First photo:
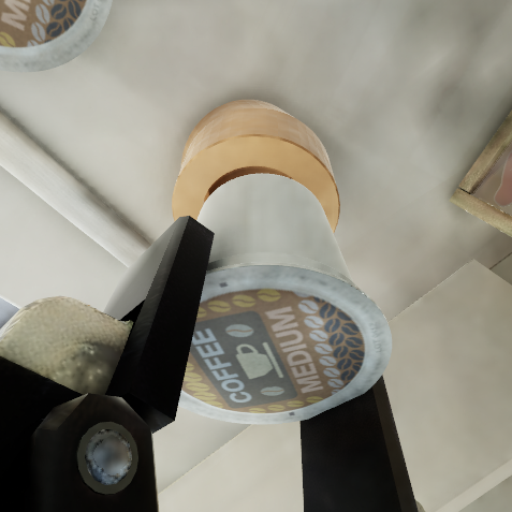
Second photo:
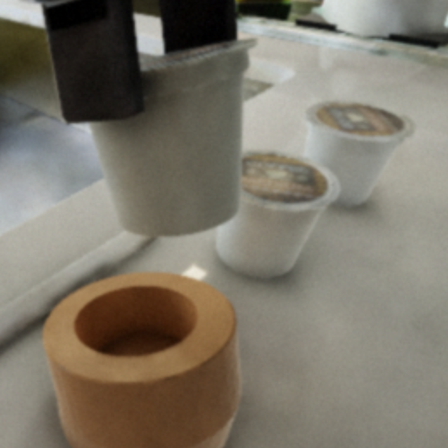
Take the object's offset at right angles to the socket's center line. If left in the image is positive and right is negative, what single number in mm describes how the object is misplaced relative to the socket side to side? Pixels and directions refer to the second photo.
-18 mm
